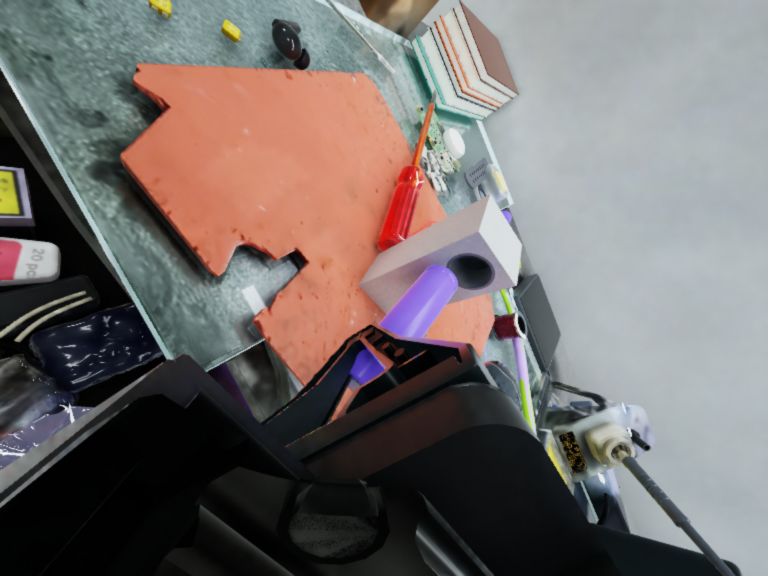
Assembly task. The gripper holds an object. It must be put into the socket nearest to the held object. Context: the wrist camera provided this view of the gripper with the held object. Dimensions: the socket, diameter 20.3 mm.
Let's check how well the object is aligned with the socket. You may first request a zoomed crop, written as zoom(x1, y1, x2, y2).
zoom(380, 210, 550, 380)
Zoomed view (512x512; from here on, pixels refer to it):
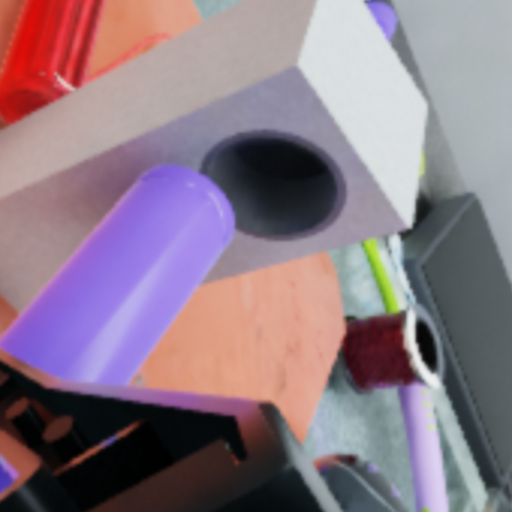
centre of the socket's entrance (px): [270, 188]
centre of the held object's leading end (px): [186, 206]
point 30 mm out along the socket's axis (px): [228, 327]
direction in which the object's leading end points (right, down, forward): [0.58, -0.60, 0.55]
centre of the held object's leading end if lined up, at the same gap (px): [264, 205]
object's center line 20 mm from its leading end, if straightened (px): [152, 293]
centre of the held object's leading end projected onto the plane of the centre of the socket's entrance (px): [193, 189]
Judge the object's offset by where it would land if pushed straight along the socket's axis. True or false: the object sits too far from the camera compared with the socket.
True
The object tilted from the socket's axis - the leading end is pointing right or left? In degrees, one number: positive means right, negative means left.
12
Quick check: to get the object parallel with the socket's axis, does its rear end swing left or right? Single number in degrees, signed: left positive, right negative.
-12
